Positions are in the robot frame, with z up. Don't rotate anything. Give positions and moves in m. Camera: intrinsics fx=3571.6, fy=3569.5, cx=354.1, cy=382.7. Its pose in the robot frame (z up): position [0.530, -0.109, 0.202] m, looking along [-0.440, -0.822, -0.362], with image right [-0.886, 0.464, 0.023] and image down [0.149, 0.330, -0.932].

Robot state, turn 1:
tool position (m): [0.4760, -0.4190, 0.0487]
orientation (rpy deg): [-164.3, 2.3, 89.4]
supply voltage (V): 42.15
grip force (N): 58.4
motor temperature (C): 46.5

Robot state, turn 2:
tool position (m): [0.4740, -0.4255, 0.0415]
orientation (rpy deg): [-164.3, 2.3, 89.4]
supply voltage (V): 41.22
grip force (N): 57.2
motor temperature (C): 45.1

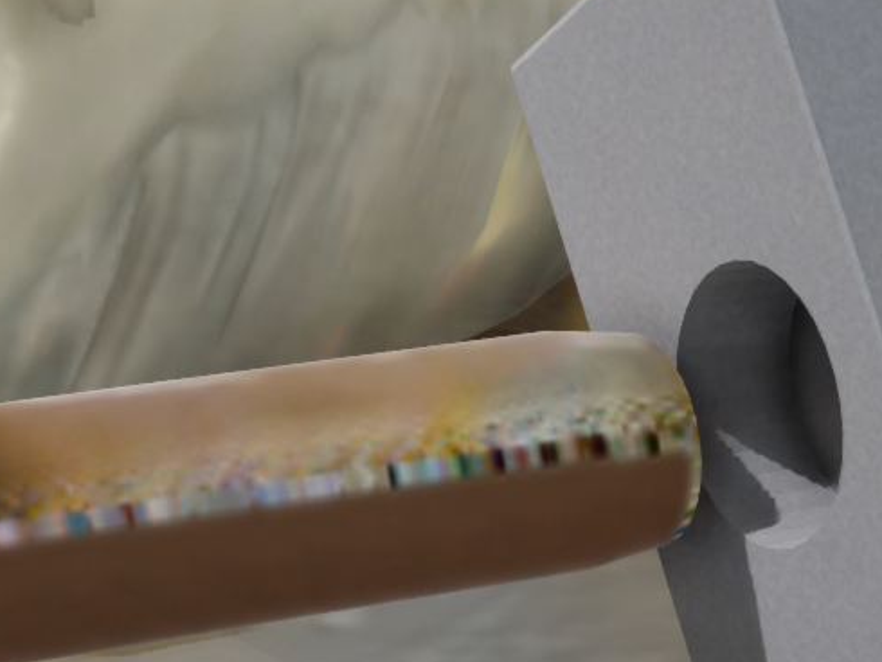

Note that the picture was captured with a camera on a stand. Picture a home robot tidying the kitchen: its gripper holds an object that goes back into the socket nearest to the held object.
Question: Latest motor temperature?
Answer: 45.1 C
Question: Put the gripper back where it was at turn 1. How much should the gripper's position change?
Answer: [0.0020, 0.0065, 0.0072]
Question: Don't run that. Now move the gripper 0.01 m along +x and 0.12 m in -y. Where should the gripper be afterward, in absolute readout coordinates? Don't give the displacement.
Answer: [0.4840, -0.5455, 0.0415]
